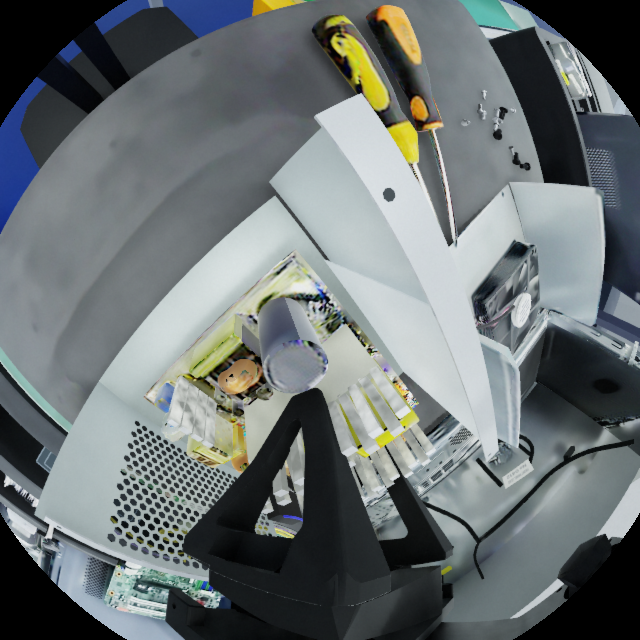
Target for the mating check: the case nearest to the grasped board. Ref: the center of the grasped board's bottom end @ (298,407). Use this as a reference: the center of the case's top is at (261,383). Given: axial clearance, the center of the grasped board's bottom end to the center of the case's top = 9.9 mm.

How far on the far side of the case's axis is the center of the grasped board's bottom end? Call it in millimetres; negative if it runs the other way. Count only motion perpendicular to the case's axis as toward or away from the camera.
17.2

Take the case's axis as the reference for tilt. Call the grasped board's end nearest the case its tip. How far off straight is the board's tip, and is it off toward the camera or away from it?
4°, toward the camera

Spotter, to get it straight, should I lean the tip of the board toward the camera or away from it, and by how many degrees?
Away from the camera, 4°

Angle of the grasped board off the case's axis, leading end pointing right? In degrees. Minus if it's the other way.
5

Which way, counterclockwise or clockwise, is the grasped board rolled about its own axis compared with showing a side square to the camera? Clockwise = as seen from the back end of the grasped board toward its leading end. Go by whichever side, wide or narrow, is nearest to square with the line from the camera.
Counterclockwise

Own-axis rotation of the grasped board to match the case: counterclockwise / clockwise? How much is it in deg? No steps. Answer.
Clockwise, 2 degrees
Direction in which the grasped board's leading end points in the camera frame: [-0.26, -0.43, 0.86]
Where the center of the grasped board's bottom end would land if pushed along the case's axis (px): (294,397)
